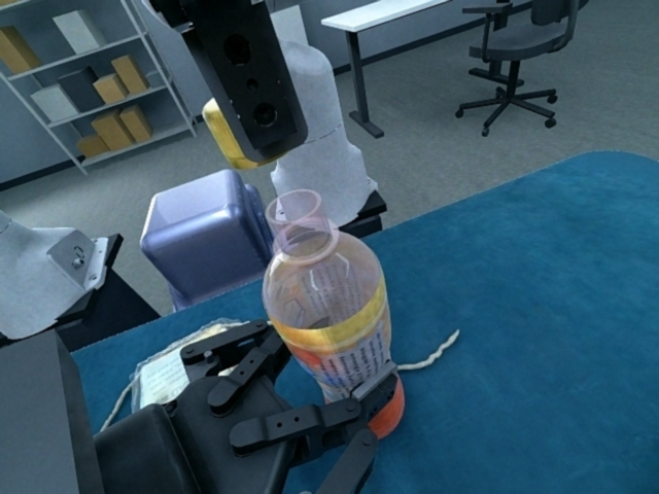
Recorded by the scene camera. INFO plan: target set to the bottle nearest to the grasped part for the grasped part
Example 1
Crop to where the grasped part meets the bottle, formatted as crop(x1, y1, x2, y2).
crop(220, 100, 360, 240)
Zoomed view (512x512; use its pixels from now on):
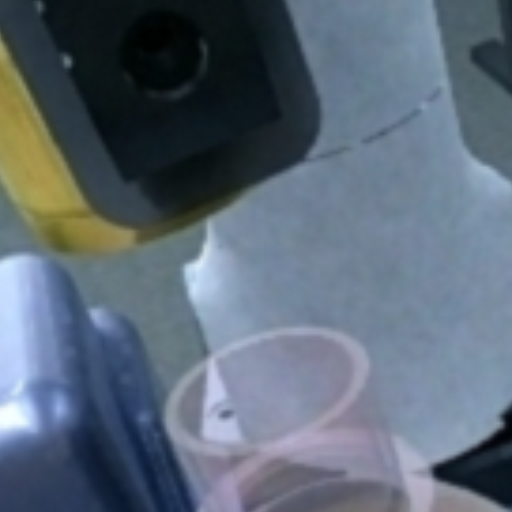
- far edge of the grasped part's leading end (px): (149, 124)
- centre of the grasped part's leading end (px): (166, 171)
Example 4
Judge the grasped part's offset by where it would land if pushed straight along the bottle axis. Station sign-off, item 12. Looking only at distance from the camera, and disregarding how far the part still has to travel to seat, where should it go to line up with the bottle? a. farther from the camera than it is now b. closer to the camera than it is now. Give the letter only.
b
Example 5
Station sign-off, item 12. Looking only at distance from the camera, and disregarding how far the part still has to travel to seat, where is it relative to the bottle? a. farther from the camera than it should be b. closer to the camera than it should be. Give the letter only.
a
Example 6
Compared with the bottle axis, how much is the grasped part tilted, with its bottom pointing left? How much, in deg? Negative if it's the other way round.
-4
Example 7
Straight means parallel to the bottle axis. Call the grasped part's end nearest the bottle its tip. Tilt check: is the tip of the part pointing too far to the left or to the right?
right
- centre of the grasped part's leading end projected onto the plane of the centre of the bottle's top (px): (246, 376)
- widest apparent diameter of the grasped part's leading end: 293 px
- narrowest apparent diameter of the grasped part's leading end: 109 px
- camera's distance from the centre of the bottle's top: 13.6 cm
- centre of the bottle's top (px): (265, 386)
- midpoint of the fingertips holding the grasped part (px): (157, 54)
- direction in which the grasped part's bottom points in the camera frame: [0.29, 0.69, 0.66]
